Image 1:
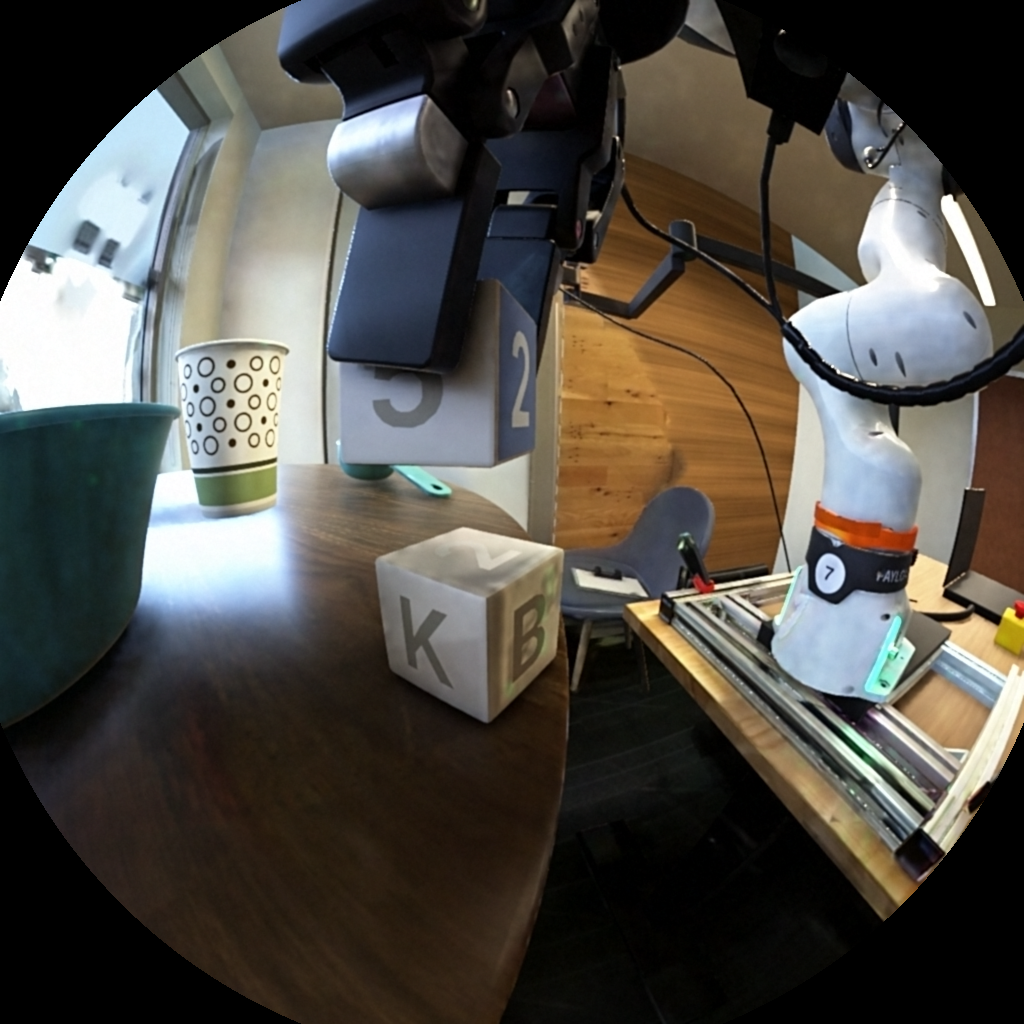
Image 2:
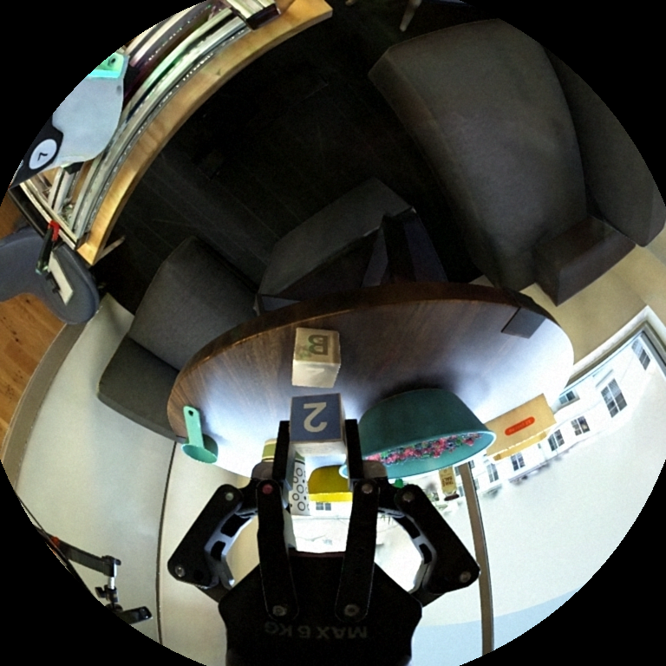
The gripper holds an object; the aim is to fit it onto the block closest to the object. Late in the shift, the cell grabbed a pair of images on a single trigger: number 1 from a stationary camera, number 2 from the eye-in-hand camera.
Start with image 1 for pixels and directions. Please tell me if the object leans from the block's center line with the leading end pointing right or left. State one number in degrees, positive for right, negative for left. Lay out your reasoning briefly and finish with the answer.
Leading end at [446, 457]
10 mm back along its center line: [445, 406]
If it were straight, that would be at [446, 406]
The difference has a component of 0.4 px left
At about 5.17 px/mm, that's 0.4 / 5.17 = 0.1 mm
Its back end leans asin(0.1 / 10) = 1° that way, so its leading end points right
So: 1

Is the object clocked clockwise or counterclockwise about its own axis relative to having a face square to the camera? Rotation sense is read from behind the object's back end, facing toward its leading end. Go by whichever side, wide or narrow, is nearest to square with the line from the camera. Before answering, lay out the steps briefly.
Across its leading end, its midline runs from [383, 456] to [520, 459]
Square to the camera, that would run from [371, 460] to [521, 456]
So it's rolled about 25° clockwise
So: clockwise

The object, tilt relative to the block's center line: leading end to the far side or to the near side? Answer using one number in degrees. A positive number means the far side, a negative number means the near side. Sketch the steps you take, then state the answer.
If it were straight, the object would be seen about 84° from end-on
It's seen about 84° from end-on
Its back end leans 84 - 84 = 0°
So: 0

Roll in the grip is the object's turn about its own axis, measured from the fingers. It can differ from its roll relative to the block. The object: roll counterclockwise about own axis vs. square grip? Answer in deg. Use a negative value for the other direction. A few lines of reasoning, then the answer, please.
Across its leading end, its midline runs from [383, 456] to [520, 459]
Square in the fingers, that would run from [387, 455] to [517, 460]
So it's rolled about 6° counterclockwise
So: 6

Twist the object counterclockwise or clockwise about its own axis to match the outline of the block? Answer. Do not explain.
clockwise
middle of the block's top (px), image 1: [471, 552]
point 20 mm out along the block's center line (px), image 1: [471, 457]
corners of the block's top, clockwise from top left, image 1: [372, 556], [463, 525], [566, 547], [486, 597]
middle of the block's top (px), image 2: [314, 375]
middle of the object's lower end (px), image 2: [319, 405]
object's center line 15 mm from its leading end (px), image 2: [320, 427]
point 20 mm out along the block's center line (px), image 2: [314, 402]
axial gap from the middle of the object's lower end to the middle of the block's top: 20.1 mm
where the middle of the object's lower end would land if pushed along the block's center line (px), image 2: [319, 378]
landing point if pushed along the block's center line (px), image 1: [448, 554]
